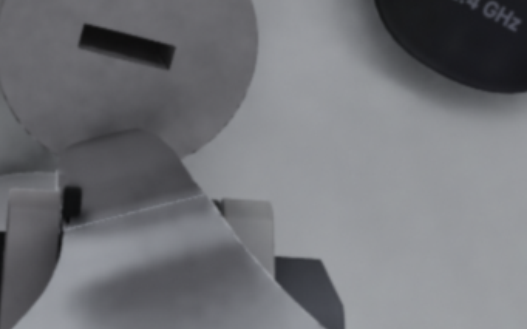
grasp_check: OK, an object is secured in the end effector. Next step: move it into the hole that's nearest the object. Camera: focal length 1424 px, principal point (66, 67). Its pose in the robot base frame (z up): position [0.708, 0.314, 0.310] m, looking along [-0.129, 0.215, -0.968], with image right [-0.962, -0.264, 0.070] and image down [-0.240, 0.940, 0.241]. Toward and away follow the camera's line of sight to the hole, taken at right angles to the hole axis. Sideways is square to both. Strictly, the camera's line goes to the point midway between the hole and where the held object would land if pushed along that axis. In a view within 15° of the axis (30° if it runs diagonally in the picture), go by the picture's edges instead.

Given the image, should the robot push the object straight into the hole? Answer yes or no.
No. Tilt the object's tail end 14° further from the camera, pivoting on its leading end. Twist it 29° clockwise, as seen from its tail end. Shift the object 9.2 mm to the right and 13.8 mm nearer to the camera. Then push it straight in.
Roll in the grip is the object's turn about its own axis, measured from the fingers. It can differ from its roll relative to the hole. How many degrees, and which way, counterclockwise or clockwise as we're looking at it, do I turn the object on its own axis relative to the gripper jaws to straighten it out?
19 degrees clockwise
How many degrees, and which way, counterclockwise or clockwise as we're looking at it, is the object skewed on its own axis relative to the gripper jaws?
19 degrees counterclockwise
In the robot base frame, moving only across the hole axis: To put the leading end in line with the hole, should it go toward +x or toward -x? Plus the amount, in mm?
+x, 0.8 mm
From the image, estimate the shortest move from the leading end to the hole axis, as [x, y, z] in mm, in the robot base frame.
[0.8, -16.5, 0.0]
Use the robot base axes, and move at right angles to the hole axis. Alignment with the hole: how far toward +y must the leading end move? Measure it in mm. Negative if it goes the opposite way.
-16.5
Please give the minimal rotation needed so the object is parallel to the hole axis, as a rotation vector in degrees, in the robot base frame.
[-12, -8, 0]
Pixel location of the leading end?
(105, 145)
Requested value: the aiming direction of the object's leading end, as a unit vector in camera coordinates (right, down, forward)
[0.01, -0.01, 1.00]
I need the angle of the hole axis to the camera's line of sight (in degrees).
15°
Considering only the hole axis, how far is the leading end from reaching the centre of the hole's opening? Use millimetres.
Can't tell exactly from nearly end-on: probably 0 to 16 mm. A look from the side would settle it.
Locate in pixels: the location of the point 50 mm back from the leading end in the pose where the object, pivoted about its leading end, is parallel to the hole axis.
(142, 258)
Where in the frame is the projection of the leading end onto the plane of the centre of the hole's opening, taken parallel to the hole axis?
(104, 143)
